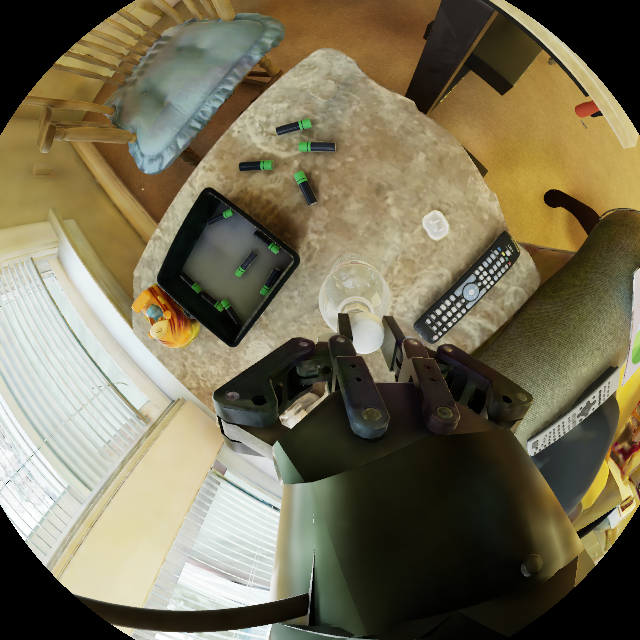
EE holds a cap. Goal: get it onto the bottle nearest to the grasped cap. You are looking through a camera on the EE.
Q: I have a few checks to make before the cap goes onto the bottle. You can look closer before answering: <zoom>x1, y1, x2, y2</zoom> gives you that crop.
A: <zoom>320, 280, 420, 380</zoom>
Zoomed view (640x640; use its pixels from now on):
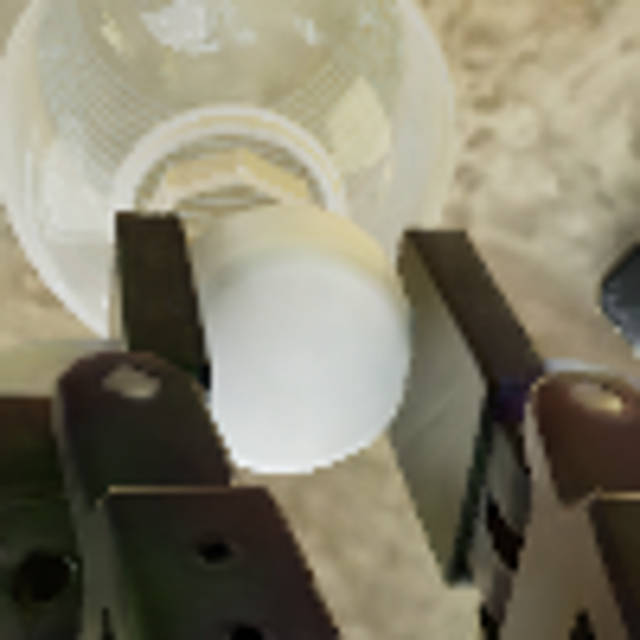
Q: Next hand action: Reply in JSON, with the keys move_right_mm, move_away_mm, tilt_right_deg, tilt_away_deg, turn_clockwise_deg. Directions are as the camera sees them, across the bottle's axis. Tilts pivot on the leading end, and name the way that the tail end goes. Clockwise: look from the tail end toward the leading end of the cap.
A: {"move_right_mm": -4.7, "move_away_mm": -4.9, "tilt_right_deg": -5, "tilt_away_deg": -4, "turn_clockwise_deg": 0}
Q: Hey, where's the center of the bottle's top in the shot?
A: [231, 264]
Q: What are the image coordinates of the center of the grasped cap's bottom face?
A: [279, 320]
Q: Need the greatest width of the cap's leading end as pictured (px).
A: 250 px
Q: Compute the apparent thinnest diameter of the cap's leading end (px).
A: 223 px
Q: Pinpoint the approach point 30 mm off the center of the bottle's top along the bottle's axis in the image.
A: [236, 376]
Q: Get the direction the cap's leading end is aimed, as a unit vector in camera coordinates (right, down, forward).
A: [0.02, -0.39, 0.92]
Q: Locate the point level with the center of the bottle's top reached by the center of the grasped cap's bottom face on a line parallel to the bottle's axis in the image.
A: [277, 302]
